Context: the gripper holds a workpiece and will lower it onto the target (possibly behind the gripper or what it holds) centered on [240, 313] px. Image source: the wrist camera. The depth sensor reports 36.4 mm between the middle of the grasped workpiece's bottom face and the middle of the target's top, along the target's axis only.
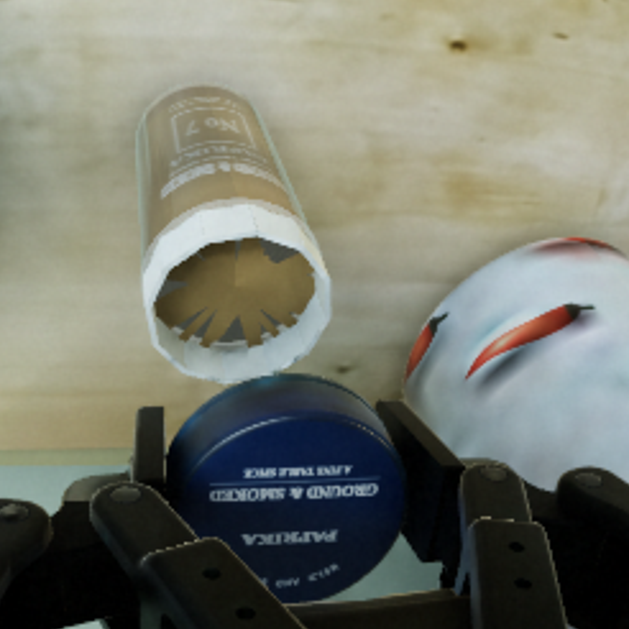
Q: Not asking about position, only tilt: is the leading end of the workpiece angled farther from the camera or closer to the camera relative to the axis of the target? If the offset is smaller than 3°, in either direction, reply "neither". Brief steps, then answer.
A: If it were straight, the workpiece would be seen about 51° from end-on
It's seen about 36° from end-on
Its tail end leans 51 - 36 = 15° closer to the camera, so its leading end points farther from the camera
Answer: Farther
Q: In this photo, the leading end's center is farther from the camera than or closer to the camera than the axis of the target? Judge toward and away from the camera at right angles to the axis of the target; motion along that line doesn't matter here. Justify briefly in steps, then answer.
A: Leading end at (278, 478), target at (240, 313)
Gap along the axis ≈ 36.4 mm
Pushed straight on, it lands at (254, 369)
Its miss has a component of 58.3 px farther from the camera
Scale that way ≈ 3.1 px/mm
Offset = 58.3 / 3.1 = 18.8 mm
Answer: Farther
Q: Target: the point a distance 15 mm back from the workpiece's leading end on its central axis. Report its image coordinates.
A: (291, 519)
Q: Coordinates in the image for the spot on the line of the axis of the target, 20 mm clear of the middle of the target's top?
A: (253, 367)
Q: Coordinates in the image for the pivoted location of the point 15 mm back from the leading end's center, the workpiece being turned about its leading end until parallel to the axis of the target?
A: (290, 533)
